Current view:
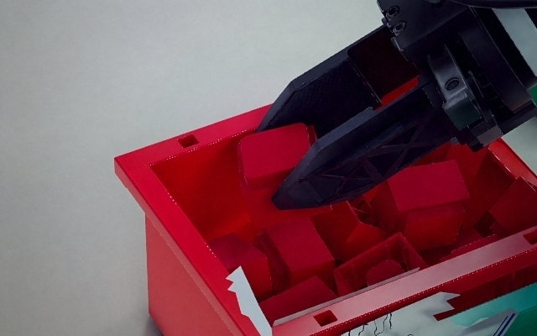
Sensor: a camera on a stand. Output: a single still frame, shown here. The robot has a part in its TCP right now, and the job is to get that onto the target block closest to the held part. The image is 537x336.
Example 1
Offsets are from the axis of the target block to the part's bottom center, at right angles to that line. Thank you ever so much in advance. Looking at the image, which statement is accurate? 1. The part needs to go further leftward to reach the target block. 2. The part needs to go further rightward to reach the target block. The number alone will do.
2
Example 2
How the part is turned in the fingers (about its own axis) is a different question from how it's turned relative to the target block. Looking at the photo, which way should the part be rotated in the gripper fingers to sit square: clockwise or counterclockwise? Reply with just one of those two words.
counterclockwise
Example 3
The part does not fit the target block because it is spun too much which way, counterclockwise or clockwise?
clockwise
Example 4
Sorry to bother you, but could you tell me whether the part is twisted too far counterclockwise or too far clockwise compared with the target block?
Clockwise
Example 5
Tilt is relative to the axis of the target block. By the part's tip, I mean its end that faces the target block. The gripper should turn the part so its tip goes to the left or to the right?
So the tip goes to the left.
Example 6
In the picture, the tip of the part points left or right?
right
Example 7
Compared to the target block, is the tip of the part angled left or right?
Right.
